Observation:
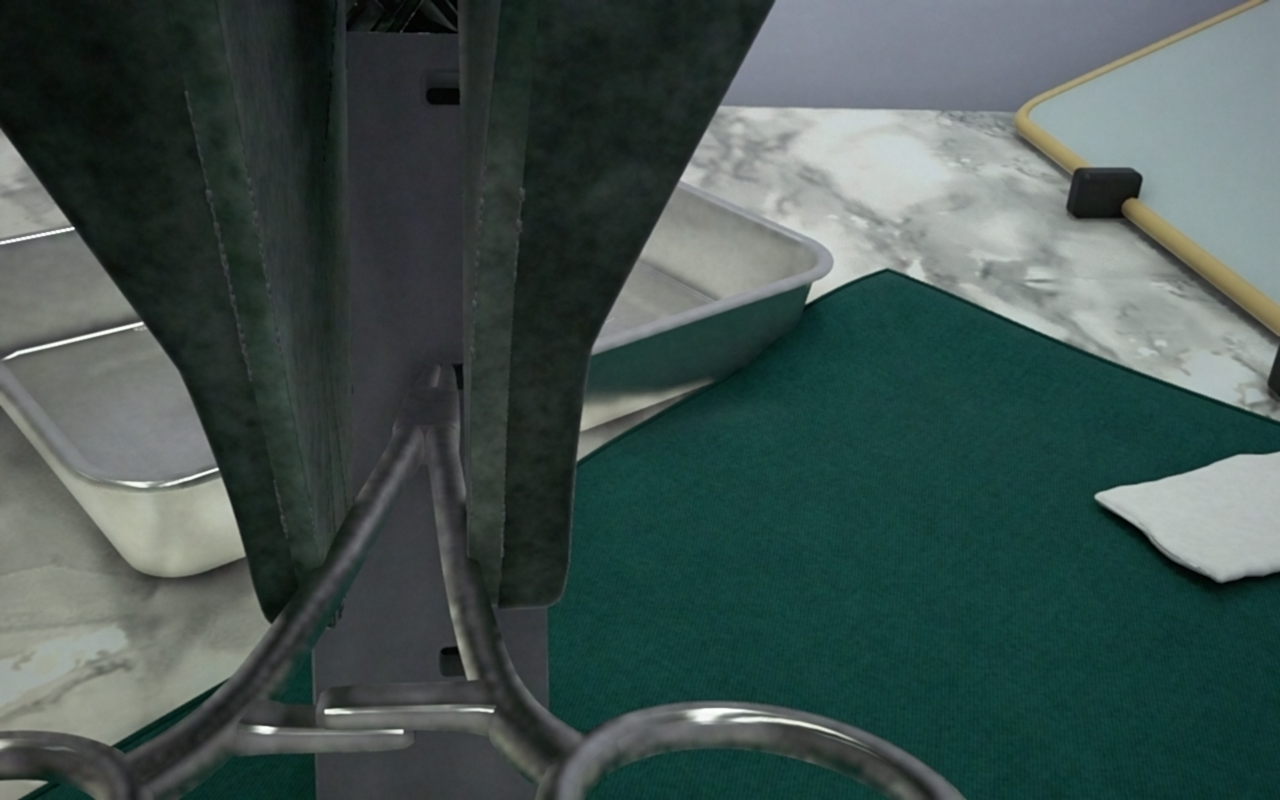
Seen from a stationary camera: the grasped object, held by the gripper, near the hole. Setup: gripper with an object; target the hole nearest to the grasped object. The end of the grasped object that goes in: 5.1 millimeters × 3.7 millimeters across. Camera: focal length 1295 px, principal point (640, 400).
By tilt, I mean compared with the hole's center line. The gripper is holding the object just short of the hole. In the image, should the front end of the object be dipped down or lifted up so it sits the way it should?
down

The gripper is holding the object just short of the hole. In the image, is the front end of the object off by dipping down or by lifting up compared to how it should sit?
up

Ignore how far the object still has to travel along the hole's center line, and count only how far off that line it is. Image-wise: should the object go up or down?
Down

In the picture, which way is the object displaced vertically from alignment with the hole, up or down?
Up

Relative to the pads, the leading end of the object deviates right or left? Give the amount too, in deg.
0°

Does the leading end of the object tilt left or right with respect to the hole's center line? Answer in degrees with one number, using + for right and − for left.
+3

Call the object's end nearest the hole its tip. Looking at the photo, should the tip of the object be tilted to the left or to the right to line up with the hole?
To the left.

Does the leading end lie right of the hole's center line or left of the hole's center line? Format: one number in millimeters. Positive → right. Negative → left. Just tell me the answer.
-1.6

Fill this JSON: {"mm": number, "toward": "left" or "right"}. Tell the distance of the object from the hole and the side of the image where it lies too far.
{"mm": 1.6, "toward": "left"}
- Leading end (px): (441, 369)
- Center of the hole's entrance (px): (452, 379)
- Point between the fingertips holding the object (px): (410, 503)
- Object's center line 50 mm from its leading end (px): (416, 477)
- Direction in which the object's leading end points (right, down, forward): [-0.10, -0.24, 0.97]

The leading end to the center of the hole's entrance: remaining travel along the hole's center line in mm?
Unclear when looking along the axis: about 0 to 17 mm. A look from the side would help.
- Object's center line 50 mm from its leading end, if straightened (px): (443, 390)
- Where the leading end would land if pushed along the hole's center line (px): (441, 368)
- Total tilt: 11°
